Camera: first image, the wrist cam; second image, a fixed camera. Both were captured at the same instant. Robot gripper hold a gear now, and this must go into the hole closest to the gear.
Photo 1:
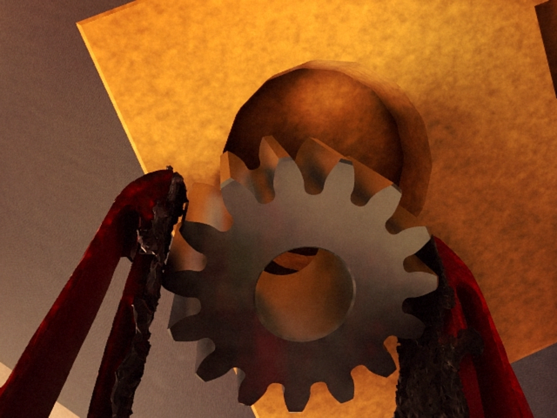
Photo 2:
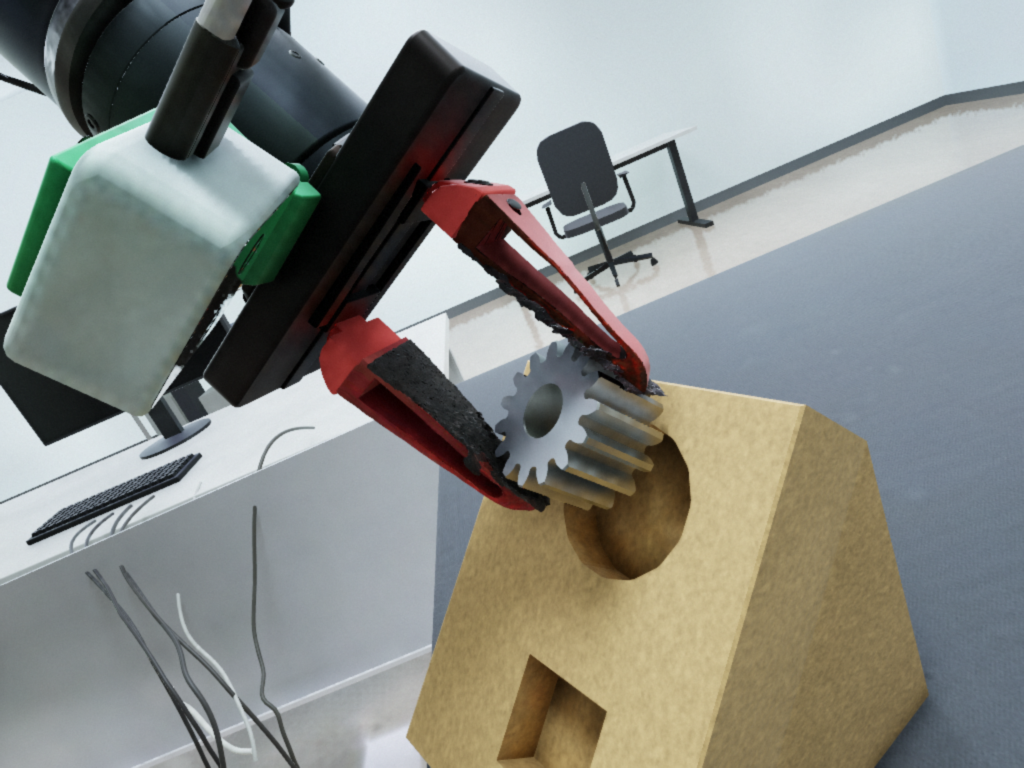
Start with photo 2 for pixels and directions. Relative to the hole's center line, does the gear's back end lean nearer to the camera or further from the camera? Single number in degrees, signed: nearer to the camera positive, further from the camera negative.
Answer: -4.7
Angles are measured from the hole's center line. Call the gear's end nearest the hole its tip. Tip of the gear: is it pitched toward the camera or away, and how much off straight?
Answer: Toward, 4.7°
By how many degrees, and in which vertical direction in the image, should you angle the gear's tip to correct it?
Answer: 3.2° up
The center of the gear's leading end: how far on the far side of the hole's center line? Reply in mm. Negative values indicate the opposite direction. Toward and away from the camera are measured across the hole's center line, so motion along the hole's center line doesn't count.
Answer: 8.7
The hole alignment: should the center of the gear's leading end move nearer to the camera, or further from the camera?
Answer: nearer
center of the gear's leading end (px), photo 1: (283, 239)
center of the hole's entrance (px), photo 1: (330, 171)
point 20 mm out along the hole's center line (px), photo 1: (360, 182)
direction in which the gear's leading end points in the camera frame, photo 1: [-0.12, -0.27, 0.96]
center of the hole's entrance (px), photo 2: (621, 497)
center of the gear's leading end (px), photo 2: (606, 439)
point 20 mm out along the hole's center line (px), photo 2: (573, 484)
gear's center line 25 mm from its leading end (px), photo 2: (543, 411)
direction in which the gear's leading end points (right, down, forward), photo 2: [0.77, 0.35, 0.54]
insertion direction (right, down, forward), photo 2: [0.74, 0.29, 0.61]
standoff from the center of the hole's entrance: 3.7 mm
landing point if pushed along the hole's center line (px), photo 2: (614, 442)
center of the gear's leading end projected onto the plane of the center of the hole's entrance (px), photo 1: (280, 235)
